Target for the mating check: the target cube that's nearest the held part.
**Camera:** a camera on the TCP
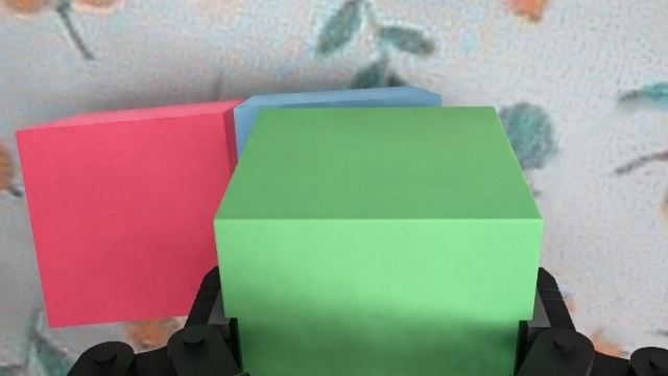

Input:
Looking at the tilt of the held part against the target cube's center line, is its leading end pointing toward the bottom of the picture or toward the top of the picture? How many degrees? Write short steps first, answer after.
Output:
Leading end at (376, 208)
50 mm back along its center line: (376, 298)
If it were straight, that would be at (391, 250)
The difference has a component of 50.3 px toward the bottom of the picture
At about 3.7 px/mm, that's 50.3 / 3.7 = 13.6 mm
Its tail end leans asin(13.6 / 50) = 16° that way, so its leading end points toward the top of the picture
=> up, 16 degrees
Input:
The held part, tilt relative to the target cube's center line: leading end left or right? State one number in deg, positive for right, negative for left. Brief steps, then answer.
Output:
Leading end at (376, 208)
50 mm back along its center line: (376, 298)
If it were straight, that would be at (391, 250)
The difference has a component of 13.1 px left
At about 3.85 px/mm, that's 13.1 / 3.85 = 3.4 mm
Its tail end leans asin(3.4 / 50) = 4° that way, so its leading end points right
=> 4
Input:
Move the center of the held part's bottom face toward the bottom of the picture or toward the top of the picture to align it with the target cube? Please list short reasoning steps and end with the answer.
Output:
Leading end at (376, 208), target cube at (343, 202)
Gap along the axis ≈ 13.3 mm
Pushed straight on, it lands at (373, 200)
Its miss has a component of 2.3 px toward the top of the picture
Scale that way ≈ 2.84 px/mm
Offset = 2.3 / 2.84 = 0.8 mm
=> down
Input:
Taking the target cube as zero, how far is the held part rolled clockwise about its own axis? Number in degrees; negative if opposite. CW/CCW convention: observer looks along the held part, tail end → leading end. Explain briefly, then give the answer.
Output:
Across its leading end, its midline runs from (268, 208) to (486, 208)
Matched to the target cube, that would run from (268, 211) to (486, 204)
So it's rolled about 2° clockwise
=> 2
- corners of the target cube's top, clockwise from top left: (231, 106), (442, 93), (448, 293), (249, 305)
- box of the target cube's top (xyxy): [231, 93, 448, 305]
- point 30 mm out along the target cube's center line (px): (346, 223)
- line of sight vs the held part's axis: 28 degrees
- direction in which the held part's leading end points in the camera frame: [0.05, -0.45, 0.89]
